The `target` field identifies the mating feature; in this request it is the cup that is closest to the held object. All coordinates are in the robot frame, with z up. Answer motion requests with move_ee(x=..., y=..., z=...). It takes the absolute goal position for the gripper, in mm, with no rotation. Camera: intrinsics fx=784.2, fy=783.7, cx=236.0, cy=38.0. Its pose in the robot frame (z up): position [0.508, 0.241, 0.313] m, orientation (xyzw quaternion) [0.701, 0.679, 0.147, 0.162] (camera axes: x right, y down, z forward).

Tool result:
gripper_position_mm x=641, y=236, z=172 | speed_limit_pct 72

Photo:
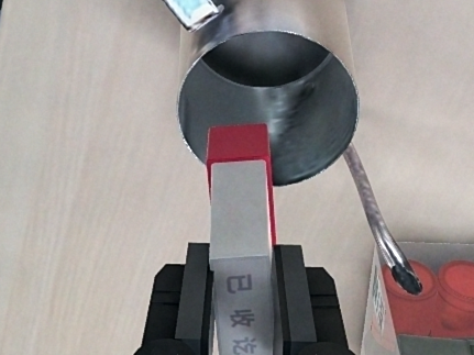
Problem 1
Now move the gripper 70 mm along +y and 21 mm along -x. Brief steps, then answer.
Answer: Now at x=641, y=236, z=172
Move by x=-21, y=70, z=0
x: 641 - 21 = 620
y: 236 + 70 = 306
z: 172 + 0 = 172
=> move_ee(x=620, y=306, z=172)
